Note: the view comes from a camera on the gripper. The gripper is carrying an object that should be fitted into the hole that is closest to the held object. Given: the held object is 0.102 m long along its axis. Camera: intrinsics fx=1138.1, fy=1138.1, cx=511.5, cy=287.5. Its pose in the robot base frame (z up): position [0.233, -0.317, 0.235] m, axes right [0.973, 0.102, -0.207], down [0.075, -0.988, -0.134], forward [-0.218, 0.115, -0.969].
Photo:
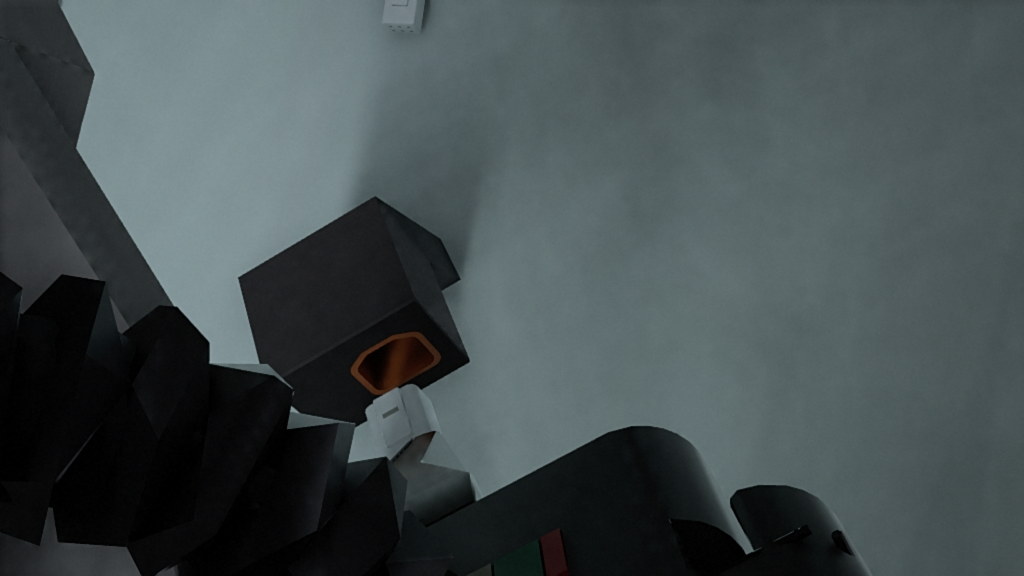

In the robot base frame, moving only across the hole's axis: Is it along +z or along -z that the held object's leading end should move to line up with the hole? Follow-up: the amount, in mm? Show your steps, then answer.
Move right ≈ 2.1 mm, along [0.86, 0.43, -0.27]
Move farther from the camera ≈ -1.6 mm, along [0.01, -0.53, -0.85]
z: 2.1 × -0.27 + -1.6 × -0.85 = 0.8 mm
So: +z, 0.8 mm
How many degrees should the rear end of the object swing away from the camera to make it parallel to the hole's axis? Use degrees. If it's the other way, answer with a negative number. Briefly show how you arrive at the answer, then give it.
Leading end at (398, 406)
10 mm back along its center line: (412, 452)
If it were straight, that would be at (414, 454)
The difference has a component of 1.6 px closer to the camera
At about 3.5 px/mm, that's 1.6 / 3.5 = 0.5 mm
Its rear end leans asin(0.5 / 10) = 3° that way, so its leading end points farther from the camera
So: 3
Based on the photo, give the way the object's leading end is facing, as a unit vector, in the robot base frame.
[-0.49, 0.71, -0.51]
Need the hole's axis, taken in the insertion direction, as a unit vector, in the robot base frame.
[-0.51, 0.73, -0.46]
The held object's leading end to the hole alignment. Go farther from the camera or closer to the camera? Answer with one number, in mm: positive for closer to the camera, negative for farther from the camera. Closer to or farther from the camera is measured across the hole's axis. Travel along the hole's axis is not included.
1.6
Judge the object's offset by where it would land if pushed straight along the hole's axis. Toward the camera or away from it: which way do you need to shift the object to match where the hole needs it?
Toward
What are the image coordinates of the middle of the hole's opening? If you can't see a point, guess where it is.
(396, 363)
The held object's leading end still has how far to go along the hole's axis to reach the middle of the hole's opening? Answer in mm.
7.5 mm
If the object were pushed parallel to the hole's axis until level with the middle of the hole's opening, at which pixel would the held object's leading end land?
(386, 373)
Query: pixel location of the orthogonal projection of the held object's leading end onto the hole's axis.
(408, 397)
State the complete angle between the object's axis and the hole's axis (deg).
3°
